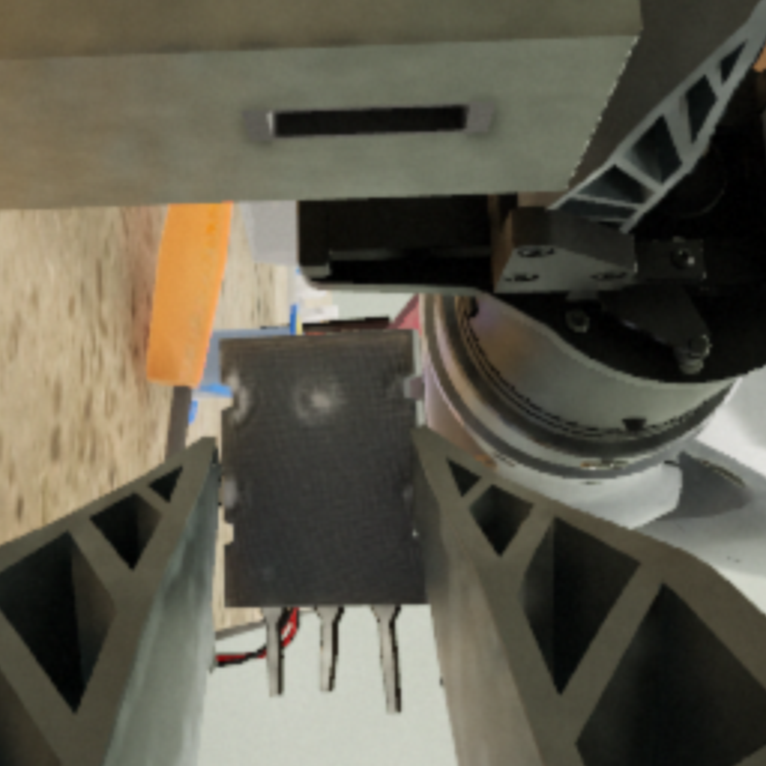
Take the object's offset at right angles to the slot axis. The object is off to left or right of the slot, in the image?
Left

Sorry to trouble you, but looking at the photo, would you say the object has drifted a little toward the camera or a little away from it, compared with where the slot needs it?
toward

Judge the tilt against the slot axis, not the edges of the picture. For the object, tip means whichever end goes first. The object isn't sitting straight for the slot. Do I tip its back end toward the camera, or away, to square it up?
Toward

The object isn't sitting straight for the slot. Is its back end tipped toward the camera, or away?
Away
